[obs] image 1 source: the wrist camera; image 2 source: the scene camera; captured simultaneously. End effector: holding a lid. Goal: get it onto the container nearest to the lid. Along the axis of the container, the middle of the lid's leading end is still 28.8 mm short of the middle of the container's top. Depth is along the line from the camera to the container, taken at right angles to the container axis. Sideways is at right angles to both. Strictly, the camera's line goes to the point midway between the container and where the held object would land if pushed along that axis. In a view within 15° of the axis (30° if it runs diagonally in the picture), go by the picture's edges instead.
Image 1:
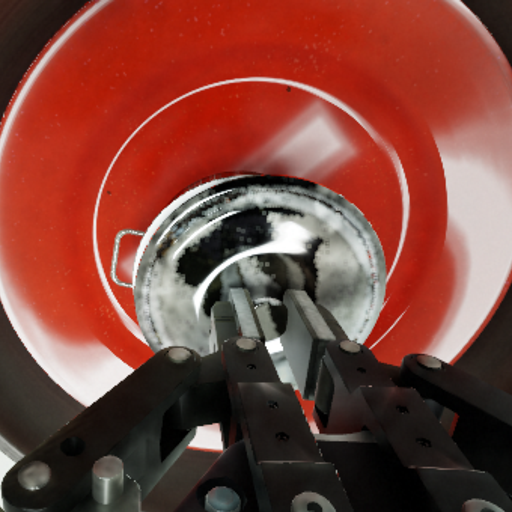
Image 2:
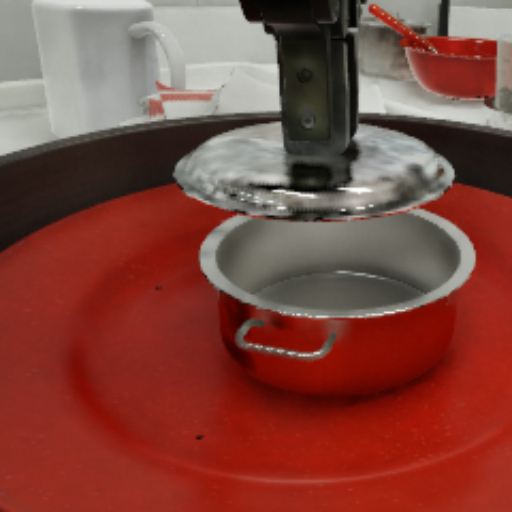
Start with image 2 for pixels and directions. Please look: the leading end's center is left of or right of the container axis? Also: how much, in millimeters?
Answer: 8.1 mm left

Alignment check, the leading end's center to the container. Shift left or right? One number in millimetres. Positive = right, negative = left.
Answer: +8.1

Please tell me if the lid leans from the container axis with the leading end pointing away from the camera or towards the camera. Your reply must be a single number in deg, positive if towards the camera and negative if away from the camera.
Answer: +0.2

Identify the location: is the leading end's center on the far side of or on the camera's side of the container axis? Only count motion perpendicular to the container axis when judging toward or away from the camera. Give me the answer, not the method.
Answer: Far side

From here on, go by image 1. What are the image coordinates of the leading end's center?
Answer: (258, 297)

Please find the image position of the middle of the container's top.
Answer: (241, 284)

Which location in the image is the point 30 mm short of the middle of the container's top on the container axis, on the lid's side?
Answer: (251, 318)

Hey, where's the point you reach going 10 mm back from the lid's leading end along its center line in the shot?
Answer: (262, 310)

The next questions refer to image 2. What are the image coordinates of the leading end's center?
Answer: (319, 168)

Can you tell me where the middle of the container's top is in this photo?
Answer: (341, 245)

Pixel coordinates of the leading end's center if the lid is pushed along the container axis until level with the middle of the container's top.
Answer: (319, 241)

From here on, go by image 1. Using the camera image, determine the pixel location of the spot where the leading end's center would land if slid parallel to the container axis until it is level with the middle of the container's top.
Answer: (247, 267)
